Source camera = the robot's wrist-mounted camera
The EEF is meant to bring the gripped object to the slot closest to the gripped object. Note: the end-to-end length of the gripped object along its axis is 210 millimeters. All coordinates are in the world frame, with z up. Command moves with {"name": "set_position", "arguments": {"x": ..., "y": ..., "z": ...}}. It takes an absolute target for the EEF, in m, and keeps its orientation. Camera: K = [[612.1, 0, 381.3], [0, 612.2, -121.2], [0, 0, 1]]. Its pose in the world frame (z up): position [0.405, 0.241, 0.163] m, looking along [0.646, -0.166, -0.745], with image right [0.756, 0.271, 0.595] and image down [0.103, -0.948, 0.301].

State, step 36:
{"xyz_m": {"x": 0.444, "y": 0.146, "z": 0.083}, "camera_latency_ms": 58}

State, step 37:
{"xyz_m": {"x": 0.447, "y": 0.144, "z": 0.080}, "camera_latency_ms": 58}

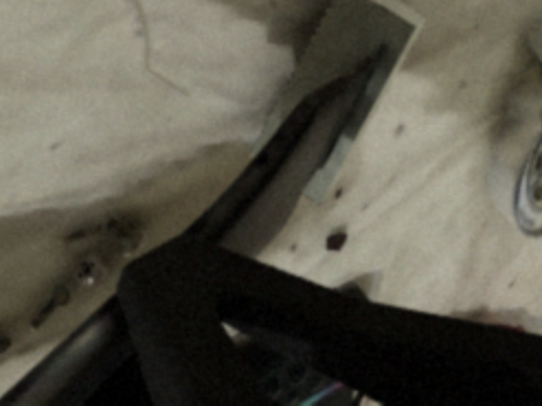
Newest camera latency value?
58 ms
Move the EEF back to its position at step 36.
{"name": "set_position", "arguments": {"x": 0.444, "y": 0.146, "z": 0.083}}
